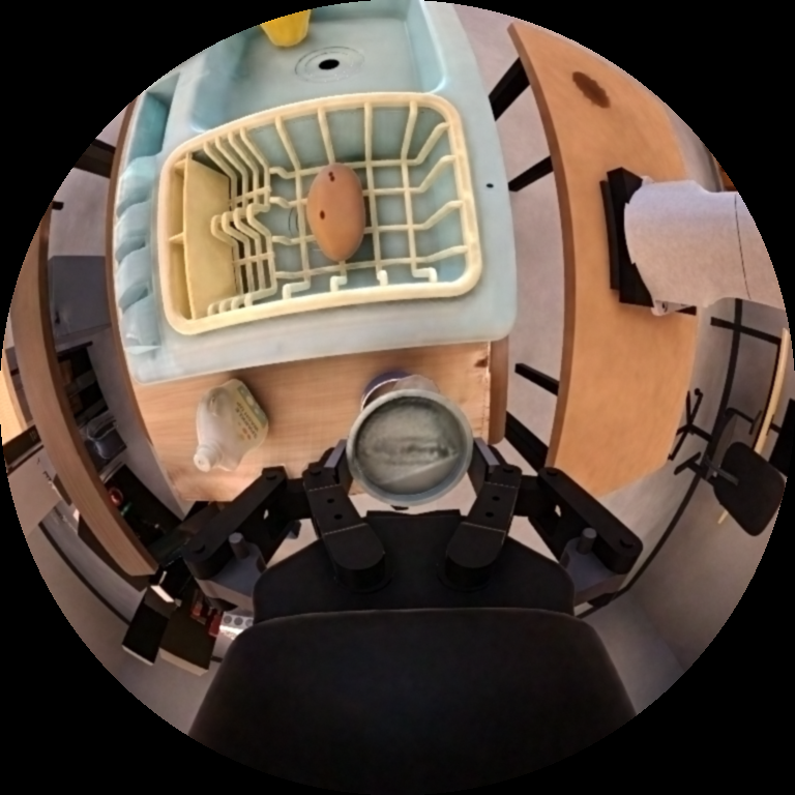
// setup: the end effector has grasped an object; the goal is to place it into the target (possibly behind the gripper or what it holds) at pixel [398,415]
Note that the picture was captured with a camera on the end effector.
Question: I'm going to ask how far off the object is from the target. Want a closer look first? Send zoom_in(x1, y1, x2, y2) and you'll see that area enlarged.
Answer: zoom_in(260, 300, 500, 540)
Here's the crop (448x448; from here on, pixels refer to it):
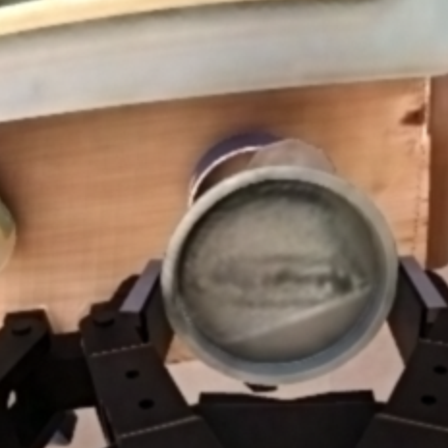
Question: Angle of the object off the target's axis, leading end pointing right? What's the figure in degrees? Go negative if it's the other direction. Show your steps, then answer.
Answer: Leading end at [279, 274]
10 mm back along its center line: [283, 288]
If it were straight, that would be at [285, 293]
The difference has a component of 0.0 px right
At about 3.75 px/mm, that's 0.0 / 3.75 = 0.0 mm
Its tail end leans asin(0.0 / 10) = 0° that way
=> 0
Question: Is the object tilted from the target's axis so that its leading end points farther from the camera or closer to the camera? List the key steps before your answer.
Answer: If it were straight, the object would be seen about 32° from end-on
It's seen about 24° from end-on
Its tail end leans 32 - 24 = 8° closer to the camera, so its leading end points farther from the camera
=> farther
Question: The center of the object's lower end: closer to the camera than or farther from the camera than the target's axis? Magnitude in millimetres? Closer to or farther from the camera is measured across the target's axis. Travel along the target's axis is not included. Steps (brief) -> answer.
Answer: Leading end at [279, 274], target at [258, 214]
Gap along the axis ≈ 79.9 mm
Pushed straight in, it lands at [250, 178]
Its miss has a component of 36.3 px closer to the camera
Scale that way ≈ 2.13 px/mm
Offset = 36.3 / 2.13 = 17.0 mm
=> 17.0 mm closer
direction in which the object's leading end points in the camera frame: [-0.08, -0.22, 0.97]
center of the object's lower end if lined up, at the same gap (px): [289, 320]
